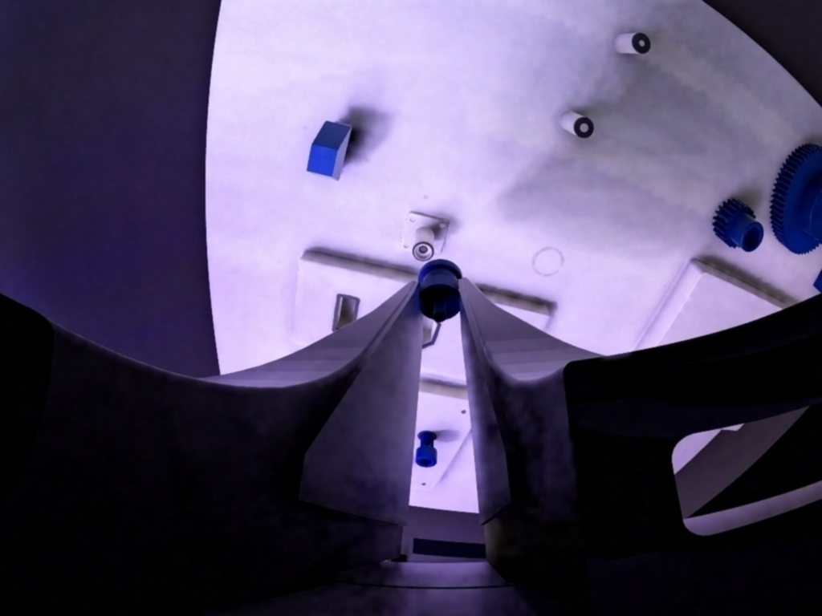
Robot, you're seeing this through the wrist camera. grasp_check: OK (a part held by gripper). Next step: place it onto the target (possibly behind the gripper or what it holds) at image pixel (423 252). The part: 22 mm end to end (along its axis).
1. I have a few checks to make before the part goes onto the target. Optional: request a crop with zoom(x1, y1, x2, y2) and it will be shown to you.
zoom(330, 180, 490, 340)
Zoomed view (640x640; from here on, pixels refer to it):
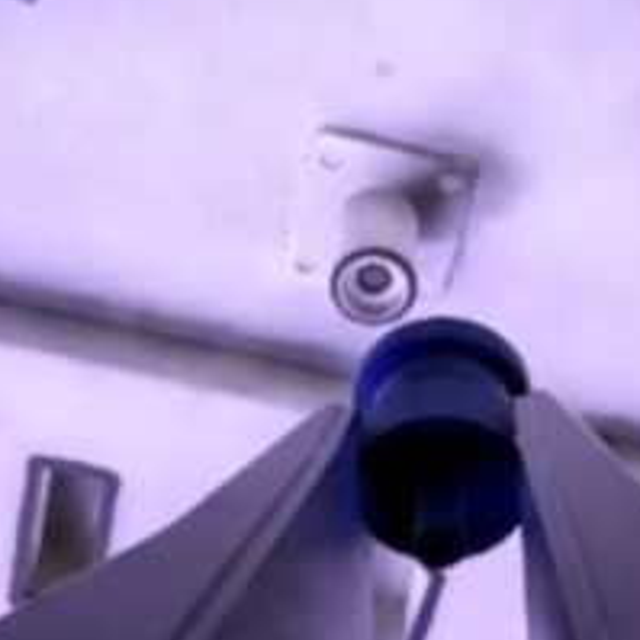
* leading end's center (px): (442, 390)
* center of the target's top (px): (373, 289)
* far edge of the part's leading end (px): (440, 463)
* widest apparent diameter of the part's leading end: 178 px
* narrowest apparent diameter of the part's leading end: 149 px
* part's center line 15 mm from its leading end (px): (443, 497)
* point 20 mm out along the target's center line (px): (367, 395)
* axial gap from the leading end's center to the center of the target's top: 23.1 mm
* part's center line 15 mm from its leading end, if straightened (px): (444, 494)
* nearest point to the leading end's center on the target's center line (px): (366, 414)
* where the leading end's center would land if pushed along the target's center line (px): (439, 267)
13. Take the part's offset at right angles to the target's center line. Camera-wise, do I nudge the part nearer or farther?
farther
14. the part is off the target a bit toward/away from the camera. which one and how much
toward, 2.5 mm
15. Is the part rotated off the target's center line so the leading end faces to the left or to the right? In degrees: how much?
0°
